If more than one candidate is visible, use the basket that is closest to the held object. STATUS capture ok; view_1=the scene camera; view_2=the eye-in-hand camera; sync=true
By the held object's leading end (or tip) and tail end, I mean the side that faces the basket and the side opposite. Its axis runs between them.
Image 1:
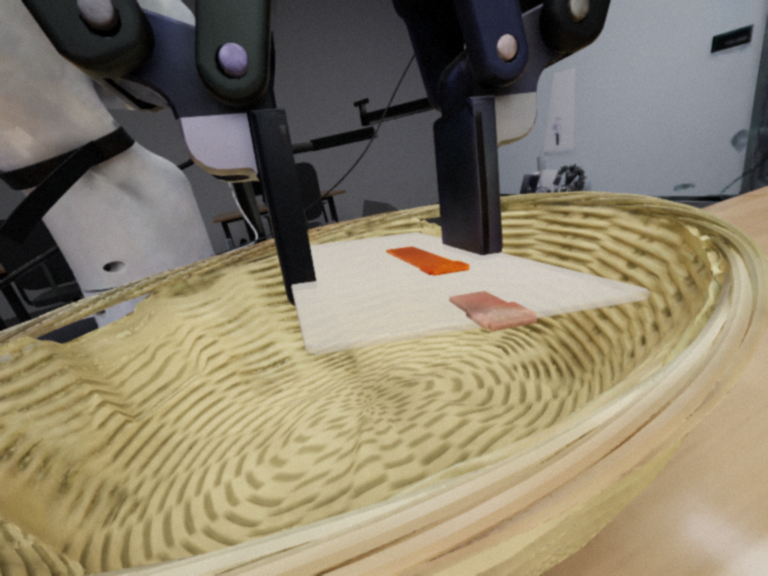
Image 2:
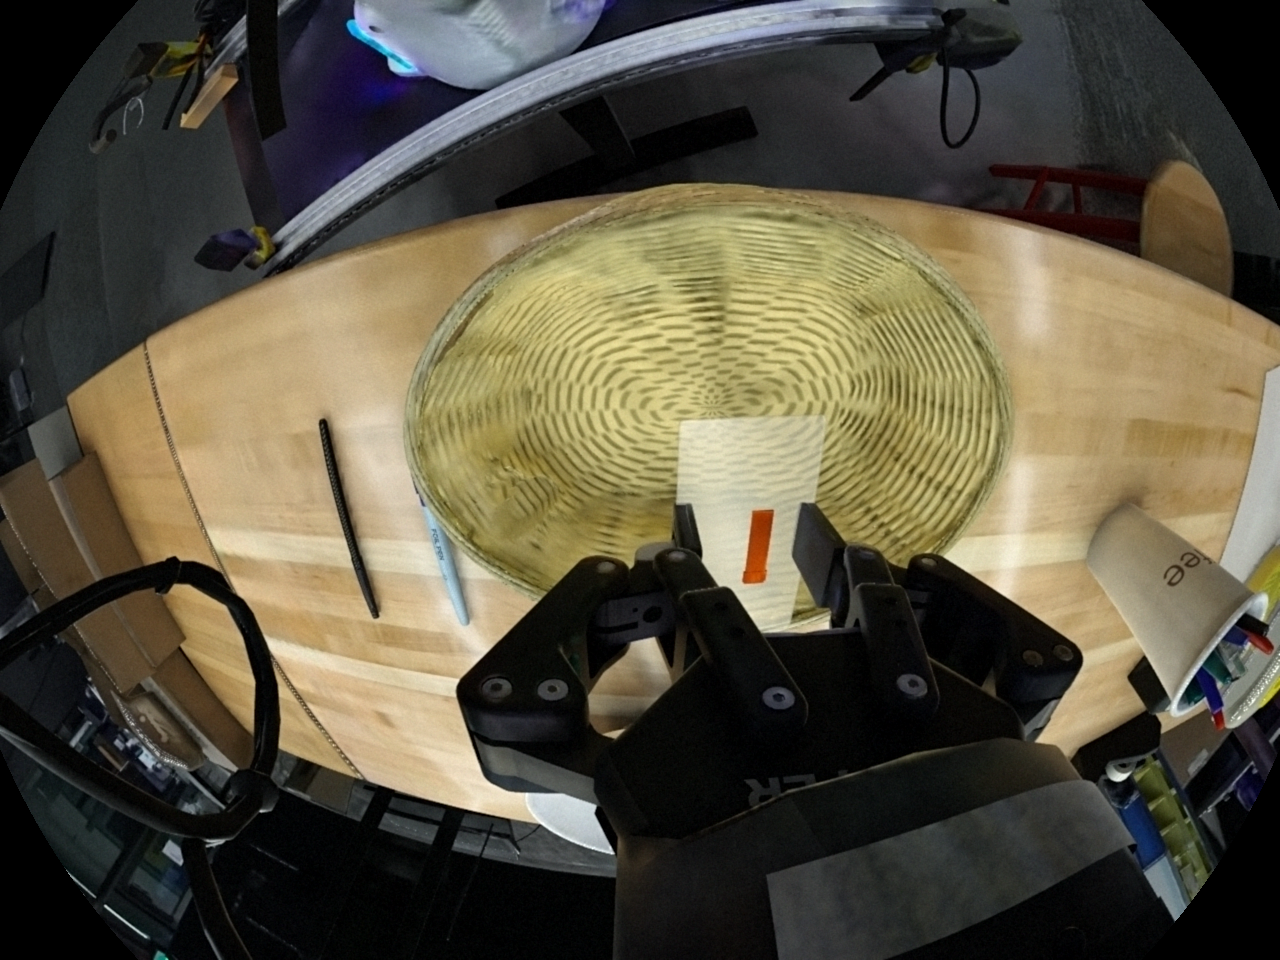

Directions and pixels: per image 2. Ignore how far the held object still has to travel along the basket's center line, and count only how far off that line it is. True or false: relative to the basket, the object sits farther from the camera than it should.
True
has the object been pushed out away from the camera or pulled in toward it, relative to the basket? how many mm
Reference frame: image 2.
pushed out away from the camera, 28.2 mm
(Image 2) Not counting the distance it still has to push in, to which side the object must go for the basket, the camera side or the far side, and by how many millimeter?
To the camera side, 28.2 mm.
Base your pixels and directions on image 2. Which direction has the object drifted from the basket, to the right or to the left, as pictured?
It has drifted to the right.
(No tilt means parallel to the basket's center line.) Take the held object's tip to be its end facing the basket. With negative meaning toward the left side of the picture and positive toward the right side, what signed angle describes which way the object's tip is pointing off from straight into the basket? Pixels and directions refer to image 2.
-8°
